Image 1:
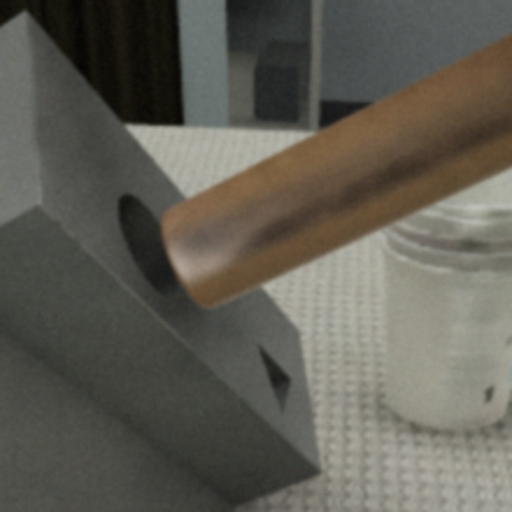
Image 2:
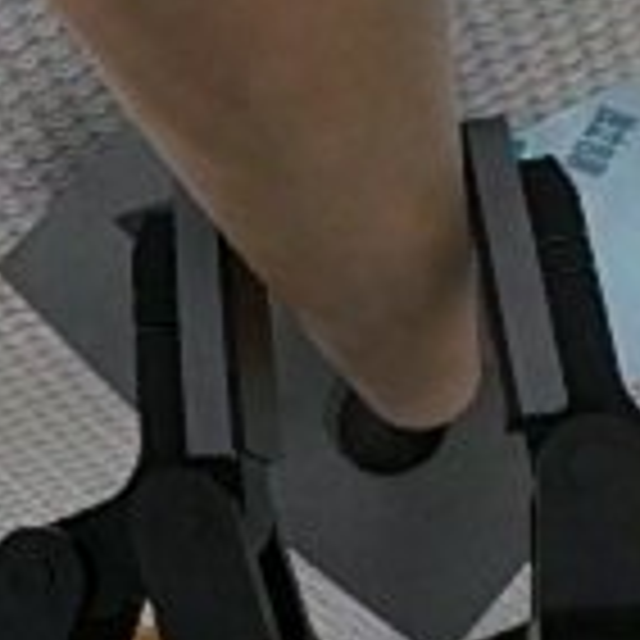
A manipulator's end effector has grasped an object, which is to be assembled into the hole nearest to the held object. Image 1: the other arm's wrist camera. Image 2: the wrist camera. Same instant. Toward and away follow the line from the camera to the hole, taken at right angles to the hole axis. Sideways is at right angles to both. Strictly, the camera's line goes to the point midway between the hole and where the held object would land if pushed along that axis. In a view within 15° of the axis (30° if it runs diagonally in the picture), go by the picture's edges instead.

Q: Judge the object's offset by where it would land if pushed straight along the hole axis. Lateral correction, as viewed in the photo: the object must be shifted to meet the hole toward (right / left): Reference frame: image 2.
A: Left

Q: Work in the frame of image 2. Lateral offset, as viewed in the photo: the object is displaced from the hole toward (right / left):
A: Right

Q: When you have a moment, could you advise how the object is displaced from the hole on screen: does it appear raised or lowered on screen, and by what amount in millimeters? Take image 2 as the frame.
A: Raised, 9.4 mm

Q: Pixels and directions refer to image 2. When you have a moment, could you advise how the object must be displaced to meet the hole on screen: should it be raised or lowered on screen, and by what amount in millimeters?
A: Lowered, 9.4 mm
